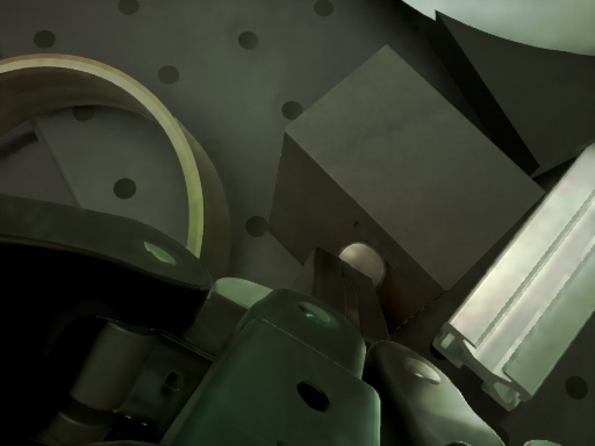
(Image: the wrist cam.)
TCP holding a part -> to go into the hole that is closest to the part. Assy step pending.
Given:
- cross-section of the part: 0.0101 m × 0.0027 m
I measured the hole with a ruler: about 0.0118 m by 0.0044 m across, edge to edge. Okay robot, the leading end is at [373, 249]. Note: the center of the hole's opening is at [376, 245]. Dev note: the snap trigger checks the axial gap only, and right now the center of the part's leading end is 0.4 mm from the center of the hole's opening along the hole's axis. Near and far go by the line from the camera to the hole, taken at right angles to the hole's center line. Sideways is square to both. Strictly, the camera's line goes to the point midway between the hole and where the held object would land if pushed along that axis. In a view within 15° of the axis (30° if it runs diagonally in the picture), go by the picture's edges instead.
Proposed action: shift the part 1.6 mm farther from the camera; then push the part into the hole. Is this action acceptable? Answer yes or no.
No. That move goes the wrong way. Swing the part's rear end 10° up in the image, pivoting on its leading end. Twist it 8° counterclockwise, as seen from its rear end. Move the part 1.6 mm closer to the camera. Then guide it straight in.

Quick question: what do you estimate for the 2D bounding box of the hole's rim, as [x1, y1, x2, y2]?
[352, 219, 401, 270]

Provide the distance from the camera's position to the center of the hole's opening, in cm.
13.1 cm

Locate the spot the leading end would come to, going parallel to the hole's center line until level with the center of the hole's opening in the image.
[374, 247]
